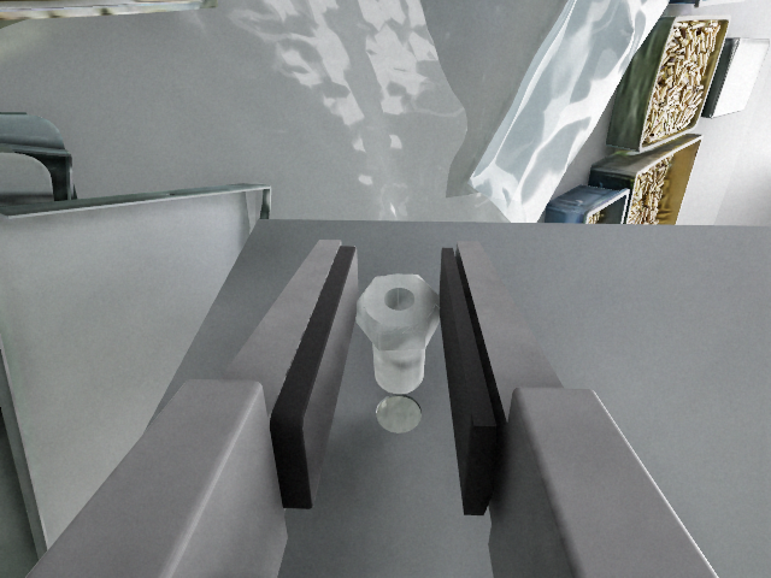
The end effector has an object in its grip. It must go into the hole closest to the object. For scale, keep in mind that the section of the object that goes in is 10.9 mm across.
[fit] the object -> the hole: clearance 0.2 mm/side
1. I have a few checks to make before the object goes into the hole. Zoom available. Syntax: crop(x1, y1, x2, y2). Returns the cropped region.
crop(260, 230, 480, 450)
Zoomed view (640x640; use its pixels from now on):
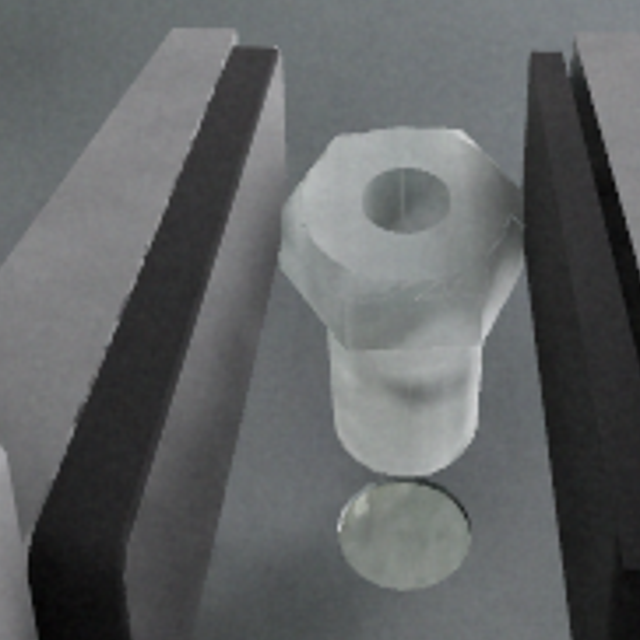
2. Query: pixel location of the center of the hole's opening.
[404, 531]
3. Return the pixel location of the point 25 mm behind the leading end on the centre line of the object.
[405, 200]
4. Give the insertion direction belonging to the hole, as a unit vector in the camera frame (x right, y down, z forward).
[0.02, 0.77, 0.64]
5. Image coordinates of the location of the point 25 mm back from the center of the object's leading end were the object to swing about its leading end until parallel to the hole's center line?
[406, 174]
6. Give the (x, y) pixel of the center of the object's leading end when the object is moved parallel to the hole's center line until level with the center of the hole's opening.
[404, 533]
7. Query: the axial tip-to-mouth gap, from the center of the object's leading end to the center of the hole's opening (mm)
15.3 mm
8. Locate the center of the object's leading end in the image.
[405, 419]
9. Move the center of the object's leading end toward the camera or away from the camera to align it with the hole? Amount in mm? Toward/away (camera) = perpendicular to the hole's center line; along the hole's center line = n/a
away, 0.2 mm
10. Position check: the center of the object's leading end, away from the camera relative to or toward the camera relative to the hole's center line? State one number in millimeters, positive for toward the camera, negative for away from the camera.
0.2
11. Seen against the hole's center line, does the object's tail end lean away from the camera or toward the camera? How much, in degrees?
toward, 6 degrees
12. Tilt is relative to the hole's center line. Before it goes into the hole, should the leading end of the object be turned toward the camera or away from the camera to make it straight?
toward
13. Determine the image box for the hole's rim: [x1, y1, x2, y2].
[338, 476, 471, 590]
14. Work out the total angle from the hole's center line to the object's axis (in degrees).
6 degrees
